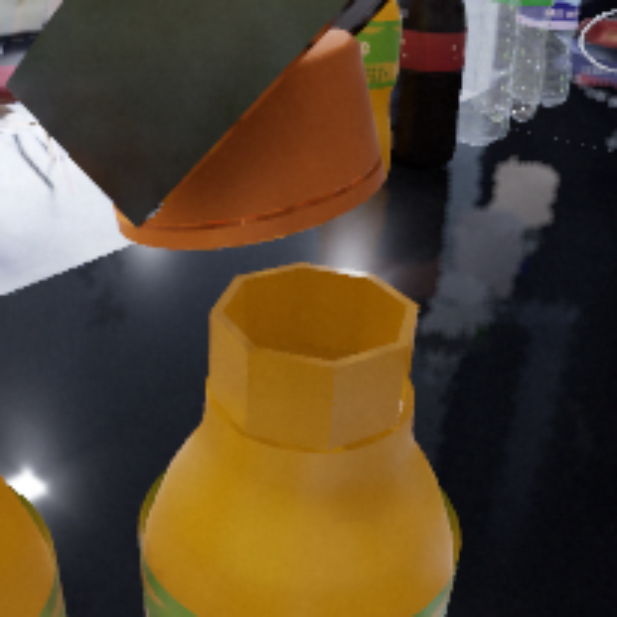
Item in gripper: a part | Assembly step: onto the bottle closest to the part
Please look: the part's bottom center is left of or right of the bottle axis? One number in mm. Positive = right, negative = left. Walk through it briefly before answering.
Bottom at (251, 200), bottle at (316, 309)
Gap along the axis ≈ 15.7 mm
Pushed straight on, it lands at (247, 312)
Its miss has a component of 68.9 px left
Scale that way ≈ 7.87 px/mm
Offset = 68.9 / 7.87 = 8.8 mm
So: -8.8

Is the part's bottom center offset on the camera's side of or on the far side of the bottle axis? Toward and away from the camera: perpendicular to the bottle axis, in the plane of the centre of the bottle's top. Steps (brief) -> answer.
Bottom at (251, 200), bottle at (316, 309)
Gap along the axis ≈ 15.7 mm
Pushed straight on, it lands at (247, 312)
Its miss has a component of 7.1 px towards the camera
Scale that way ≈ 3.9 px/mm
Offset = 7.1 / 3.9 = 1.8 mm
So: Camera's side

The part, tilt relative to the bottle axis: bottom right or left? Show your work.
Bottom at (251, 200)
10 mm back along its center line: (234, 120)
If it were straight, that would be at (254, 121)
The difference has a component of 20.5 px left
At about 8.56 px/mm, that's 20.5 / 8.56 = 2.4 mm
Its top leans asin(2.4 / 10) = 14° that way, so its bottom points right
So: Right

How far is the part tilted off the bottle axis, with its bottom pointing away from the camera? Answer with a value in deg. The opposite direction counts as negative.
-5
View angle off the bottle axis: 60°
